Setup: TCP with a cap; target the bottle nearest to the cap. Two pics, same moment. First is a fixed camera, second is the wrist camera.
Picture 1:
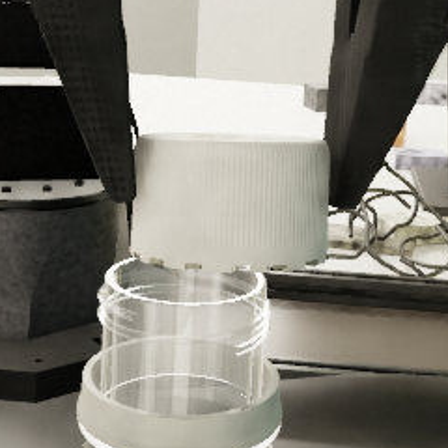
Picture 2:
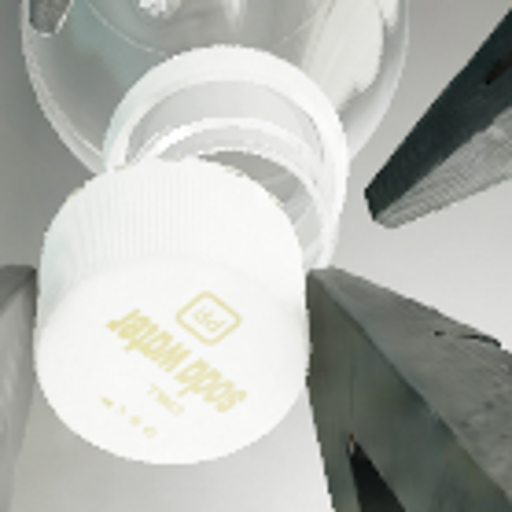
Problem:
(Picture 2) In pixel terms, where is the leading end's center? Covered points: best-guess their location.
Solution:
(171, 268)

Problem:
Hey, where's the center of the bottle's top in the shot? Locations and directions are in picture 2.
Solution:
(229, 237)

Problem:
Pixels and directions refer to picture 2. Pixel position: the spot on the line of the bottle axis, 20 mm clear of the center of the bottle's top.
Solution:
(234, 317)

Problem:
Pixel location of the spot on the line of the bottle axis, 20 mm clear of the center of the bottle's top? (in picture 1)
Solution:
(192, 147)

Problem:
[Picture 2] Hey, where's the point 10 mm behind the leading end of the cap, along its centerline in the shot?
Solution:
(171, 319)

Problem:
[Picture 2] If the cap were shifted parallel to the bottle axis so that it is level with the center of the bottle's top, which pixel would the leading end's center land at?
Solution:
(171, 258)

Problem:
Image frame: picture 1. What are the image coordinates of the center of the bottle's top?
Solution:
(186, 276)

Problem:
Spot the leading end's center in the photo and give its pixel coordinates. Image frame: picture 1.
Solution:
(229, 255)

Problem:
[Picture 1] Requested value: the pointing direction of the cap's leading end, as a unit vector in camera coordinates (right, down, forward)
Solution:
[-0.03, 1.00, 0.09]

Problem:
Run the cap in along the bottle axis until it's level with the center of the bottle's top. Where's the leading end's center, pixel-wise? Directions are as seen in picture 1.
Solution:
(228, 271)

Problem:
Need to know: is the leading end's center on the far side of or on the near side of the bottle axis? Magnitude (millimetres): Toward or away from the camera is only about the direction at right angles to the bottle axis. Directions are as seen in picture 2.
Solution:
Far side, 3 mm

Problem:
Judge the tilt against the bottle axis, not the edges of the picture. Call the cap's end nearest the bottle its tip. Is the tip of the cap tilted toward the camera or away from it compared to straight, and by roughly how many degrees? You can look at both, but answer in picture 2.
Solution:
Toward the camera, 9°

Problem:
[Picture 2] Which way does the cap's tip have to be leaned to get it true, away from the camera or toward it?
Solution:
Away

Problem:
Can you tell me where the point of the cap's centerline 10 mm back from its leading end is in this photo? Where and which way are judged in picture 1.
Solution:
(231, 190)
